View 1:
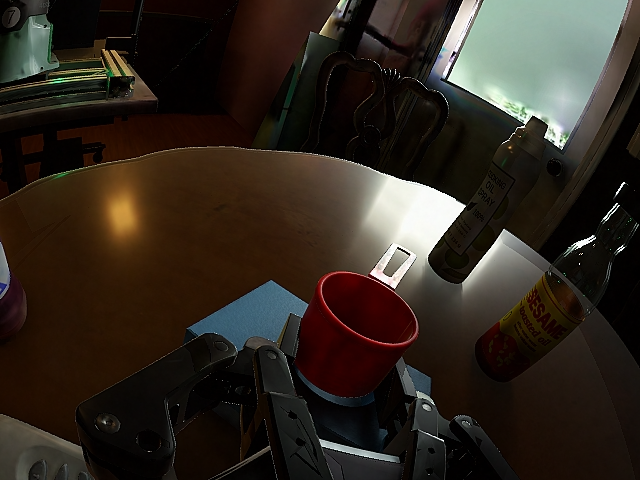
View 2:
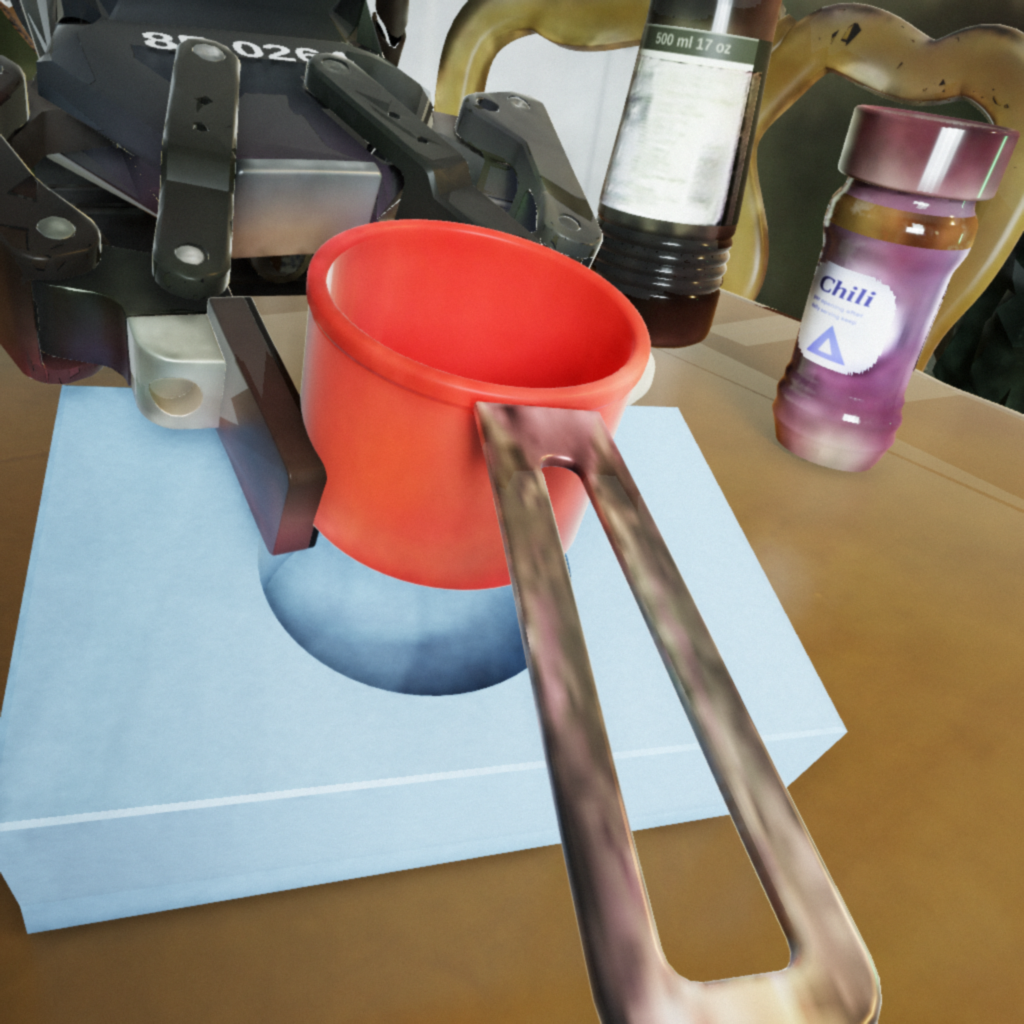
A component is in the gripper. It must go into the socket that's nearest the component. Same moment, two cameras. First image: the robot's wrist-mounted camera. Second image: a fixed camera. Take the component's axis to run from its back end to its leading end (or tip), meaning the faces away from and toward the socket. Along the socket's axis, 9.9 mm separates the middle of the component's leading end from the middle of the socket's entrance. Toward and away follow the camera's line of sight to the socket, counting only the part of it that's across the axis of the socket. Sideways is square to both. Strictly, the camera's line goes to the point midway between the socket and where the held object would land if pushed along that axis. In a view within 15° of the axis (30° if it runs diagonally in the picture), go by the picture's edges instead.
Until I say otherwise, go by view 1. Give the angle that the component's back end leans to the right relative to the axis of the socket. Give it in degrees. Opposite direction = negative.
-1.0

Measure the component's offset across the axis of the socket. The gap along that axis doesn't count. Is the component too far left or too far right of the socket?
left

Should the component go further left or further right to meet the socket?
right

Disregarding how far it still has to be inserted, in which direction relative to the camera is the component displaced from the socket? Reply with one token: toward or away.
toward

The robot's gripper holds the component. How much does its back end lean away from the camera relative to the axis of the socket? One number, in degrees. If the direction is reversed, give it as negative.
-5.6
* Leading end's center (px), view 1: (337, 358)
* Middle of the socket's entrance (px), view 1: (337, 366)
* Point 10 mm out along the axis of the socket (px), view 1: (346, 353)
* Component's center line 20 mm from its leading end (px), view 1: (354, 330)
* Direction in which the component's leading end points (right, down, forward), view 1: [-0.37, 0.84, 0.40]
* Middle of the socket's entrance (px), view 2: (421, 556)
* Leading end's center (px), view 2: (441, 486)
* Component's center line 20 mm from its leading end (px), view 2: (463, 389)
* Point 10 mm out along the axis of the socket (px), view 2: (430, 518)
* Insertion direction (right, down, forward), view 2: [-0.24, 0.67, 0.71]
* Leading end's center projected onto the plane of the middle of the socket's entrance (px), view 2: (431, 524)
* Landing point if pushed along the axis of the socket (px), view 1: (328, 370)

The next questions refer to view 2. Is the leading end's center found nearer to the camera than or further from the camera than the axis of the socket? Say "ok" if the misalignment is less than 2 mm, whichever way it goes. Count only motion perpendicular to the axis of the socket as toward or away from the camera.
Further

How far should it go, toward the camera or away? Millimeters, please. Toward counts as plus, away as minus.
+8.0 mm
